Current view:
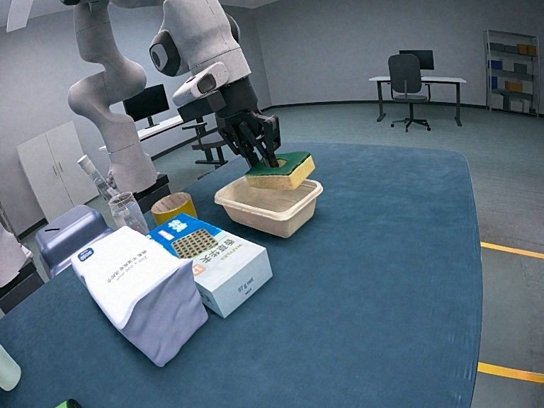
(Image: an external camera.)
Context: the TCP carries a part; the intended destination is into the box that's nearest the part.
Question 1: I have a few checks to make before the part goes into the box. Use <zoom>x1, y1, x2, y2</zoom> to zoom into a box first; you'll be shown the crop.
<zoom>200, 70, 450, 320</zoom>
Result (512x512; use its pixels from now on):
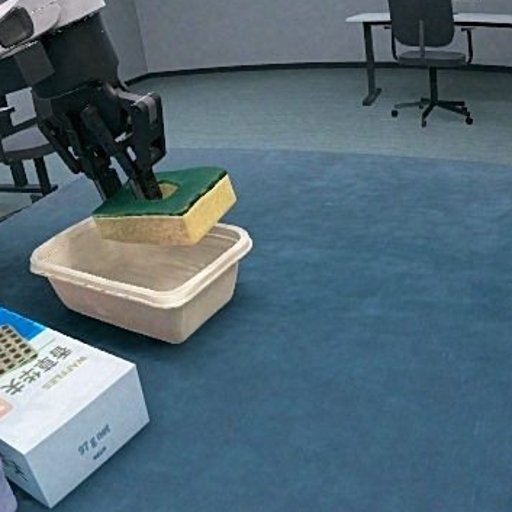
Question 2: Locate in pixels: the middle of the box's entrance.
(133, 245)
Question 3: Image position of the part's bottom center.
(165, 220)
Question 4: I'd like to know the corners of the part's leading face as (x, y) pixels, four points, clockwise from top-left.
(96, 241), (144, 197), (239, 198), (192, 249)
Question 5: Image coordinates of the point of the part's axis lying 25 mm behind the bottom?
(154, 195)
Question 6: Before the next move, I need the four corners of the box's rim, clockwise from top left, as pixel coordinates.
(27, 258), (109, 210), (249, 233), (169, 297)
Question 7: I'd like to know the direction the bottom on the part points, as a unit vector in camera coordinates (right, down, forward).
[0.37, 0.78, 0.50]
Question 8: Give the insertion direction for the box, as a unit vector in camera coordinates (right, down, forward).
[0.18, 0.87, 0.46]
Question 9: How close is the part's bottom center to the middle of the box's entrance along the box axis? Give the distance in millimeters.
17 mm
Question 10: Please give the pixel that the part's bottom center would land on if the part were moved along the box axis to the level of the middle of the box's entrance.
(168, 237)
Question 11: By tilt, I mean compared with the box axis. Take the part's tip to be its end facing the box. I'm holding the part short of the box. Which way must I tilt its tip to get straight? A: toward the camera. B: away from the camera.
A
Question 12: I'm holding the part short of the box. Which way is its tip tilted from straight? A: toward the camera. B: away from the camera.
B
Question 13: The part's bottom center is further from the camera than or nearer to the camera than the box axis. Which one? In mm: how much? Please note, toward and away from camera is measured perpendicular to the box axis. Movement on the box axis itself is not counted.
Hard to tell from this view: somewhere between 5 mm nearer and 8 mm further. A closer look or another angle would help.
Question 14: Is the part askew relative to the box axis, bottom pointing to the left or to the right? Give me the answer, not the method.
Right
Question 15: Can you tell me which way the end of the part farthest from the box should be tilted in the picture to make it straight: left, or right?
Right
